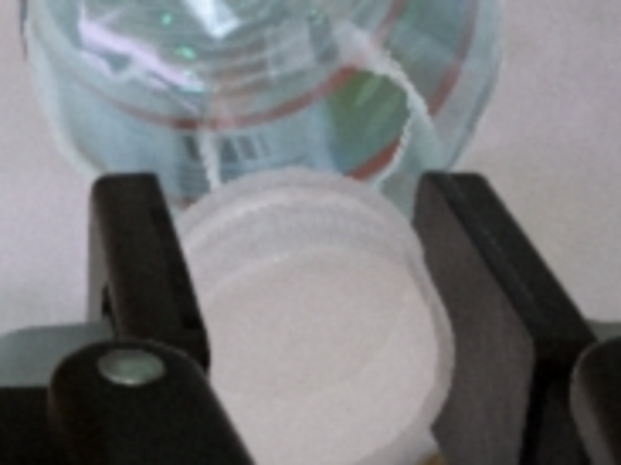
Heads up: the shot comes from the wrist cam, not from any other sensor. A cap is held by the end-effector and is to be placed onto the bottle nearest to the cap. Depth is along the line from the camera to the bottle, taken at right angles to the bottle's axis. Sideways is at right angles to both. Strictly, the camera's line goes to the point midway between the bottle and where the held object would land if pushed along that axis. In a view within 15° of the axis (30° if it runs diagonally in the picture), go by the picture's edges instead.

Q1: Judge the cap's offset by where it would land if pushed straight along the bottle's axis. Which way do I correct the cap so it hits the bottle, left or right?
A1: right
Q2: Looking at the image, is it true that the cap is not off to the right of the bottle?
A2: Yes
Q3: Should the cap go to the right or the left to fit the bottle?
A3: It should go to the right.
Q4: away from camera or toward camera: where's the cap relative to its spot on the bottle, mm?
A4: away from camera, 3 mm
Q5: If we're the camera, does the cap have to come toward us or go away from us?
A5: toward us
